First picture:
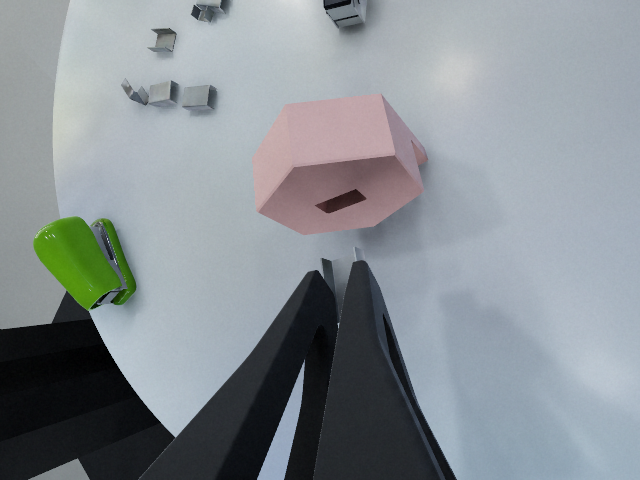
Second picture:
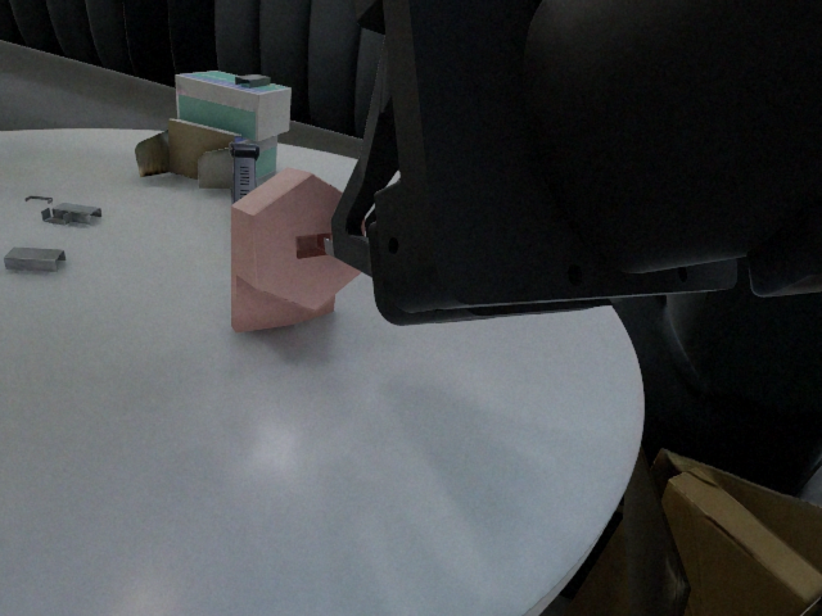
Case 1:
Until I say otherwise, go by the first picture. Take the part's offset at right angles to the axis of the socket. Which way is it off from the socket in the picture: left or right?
Left
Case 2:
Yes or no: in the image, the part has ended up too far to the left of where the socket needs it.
Yes
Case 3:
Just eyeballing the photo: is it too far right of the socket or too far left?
It's too far left.
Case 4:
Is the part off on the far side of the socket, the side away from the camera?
No
